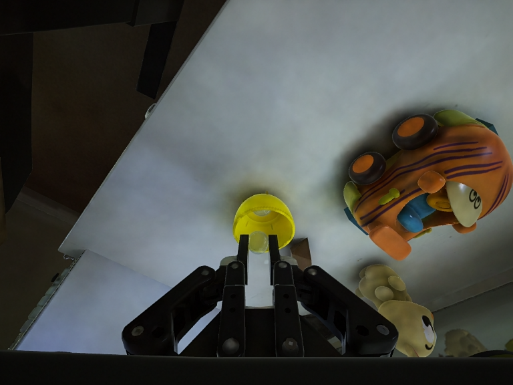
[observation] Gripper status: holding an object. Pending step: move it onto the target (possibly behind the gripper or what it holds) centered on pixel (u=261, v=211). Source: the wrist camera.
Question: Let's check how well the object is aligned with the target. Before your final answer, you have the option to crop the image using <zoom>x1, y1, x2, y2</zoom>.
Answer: <zoom>210, 180, 310, 280</zoom>
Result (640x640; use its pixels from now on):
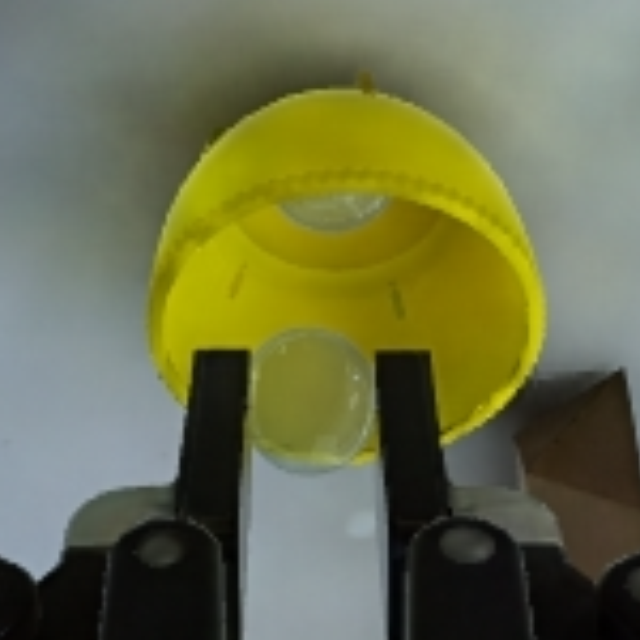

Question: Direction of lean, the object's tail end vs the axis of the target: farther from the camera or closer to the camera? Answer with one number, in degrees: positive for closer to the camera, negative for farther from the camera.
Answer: 26

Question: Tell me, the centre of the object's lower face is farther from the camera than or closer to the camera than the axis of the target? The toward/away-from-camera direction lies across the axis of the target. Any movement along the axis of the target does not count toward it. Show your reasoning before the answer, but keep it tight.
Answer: Leading end at (307, 394), target at (333, 201)
Gap along the axis ≈ 42.0 mm
Pushed straight on, it lands at (302, 193)
Its miss has a component of 9.6 px closer to the camera
Scale that way ≈ 4.89 px/mm
Offset = 9.6 / 4.89 = 2.0 mm
=> Closer

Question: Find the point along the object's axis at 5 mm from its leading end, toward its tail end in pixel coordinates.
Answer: (308, 408)

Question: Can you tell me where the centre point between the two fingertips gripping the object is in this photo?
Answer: (309, 413)

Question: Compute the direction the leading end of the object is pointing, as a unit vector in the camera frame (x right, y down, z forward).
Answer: [-0.01, -0.17, 0.99]
